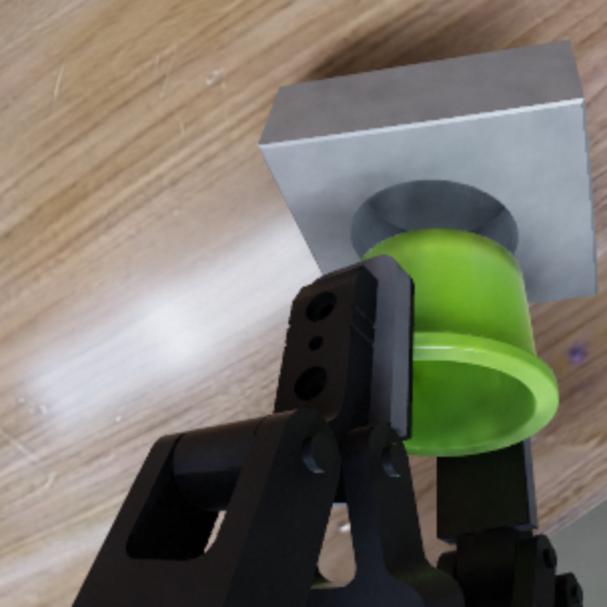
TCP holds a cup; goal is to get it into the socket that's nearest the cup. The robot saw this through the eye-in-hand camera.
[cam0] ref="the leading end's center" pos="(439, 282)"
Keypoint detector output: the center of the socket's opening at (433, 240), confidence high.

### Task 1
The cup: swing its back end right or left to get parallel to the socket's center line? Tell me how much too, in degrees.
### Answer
1 degree left
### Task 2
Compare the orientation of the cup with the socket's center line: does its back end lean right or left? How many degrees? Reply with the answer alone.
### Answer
1 degree right
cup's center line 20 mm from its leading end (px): (436, 352)
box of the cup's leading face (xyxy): [355, 226, 522, 328]
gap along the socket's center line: 16 mm
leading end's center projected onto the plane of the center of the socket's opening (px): (441, 233)
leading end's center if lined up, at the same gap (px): (430, 289)
